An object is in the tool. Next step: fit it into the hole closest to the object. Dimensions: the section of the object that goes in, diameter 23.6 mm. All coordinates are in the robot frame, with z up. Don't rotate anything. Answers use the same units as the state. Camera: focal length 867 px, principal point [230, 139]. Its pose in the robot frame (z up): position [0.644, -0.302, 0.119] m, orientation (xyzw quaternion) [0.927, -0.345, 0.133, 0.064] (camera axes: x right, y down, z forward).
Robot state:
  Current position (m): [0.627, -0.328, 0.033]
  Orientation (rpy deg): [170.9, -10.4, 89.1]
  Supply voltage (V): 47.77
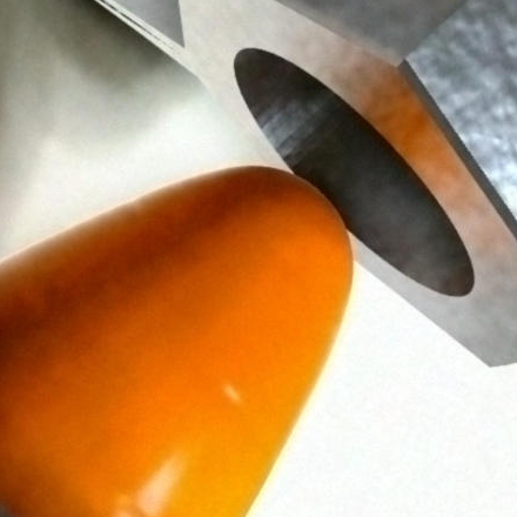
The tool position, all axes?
[0.627, -0.328, 0.033]
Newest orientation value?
[170.9, -10.4, 89.1]
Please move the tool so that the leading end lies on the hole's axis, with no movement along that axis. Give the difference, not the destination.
[0.000, 0.003, 0.007]
